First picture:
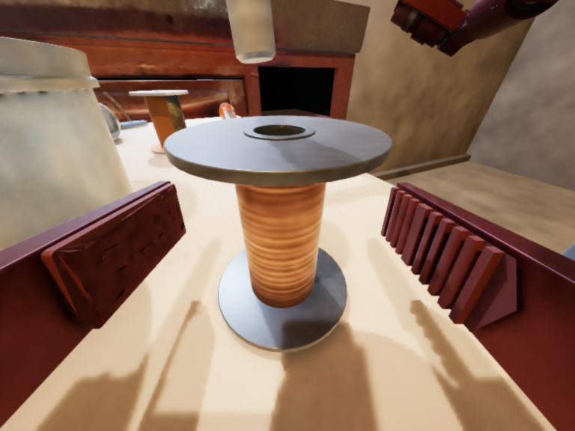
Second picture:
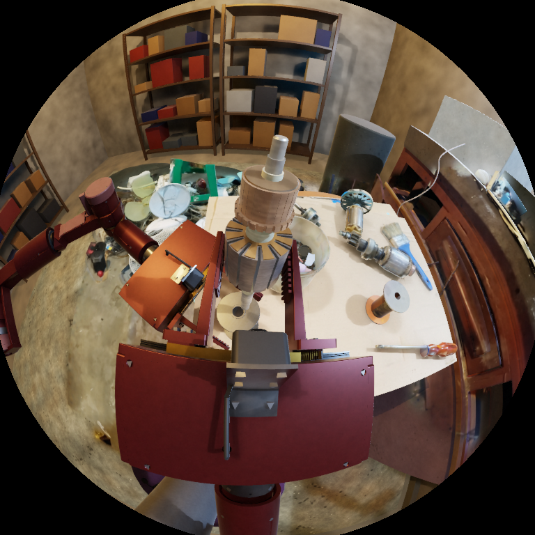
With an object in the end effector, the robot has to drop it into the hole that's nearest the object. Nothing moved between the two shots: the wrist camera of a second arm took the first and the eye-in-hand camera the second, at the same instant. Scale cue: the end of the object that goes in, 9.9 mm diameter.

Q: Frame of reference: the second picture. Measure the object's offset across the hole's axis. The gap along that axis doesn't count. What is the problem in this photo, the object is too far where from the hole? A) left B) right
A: B
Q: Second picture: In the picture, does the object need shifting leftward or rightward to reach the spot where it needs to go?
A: It needs shifting leftward.
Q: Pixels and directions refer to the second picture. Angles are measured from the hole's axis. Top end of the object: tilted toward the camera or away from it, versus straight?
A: Away
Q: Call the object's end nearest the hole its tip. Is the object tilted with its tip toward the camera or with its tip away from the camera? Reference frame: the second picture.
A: It's tilted 2.2° with its tip toward the camera.
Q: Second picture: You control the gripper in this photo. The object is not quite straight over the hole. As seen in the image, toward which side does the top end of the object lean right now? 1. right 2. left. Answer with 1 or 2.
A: 1
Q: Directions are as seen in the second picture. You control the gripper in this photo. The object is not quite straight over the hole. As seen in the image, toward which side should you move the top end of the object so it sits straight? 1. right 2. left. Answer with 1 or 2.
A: 2
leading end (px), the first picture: (256, 60)
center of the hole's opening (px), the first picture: (279, 129)
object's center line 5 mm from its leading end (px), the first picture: (253, 34)
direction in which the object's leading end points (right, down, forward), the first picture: [0.10, 0.85, 0.52]
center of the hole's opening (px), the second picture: (238, 311)
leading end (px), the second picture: (245, 306)
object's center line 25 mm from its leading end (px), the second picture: (246, 297)
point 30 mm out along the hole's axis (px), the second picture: (236, 302)
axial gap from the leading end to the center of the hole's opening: 14.9 mm
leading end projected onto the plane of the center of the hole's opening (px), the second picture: (245, 310)
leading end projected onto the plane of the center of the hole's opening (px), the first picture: (261, 124)
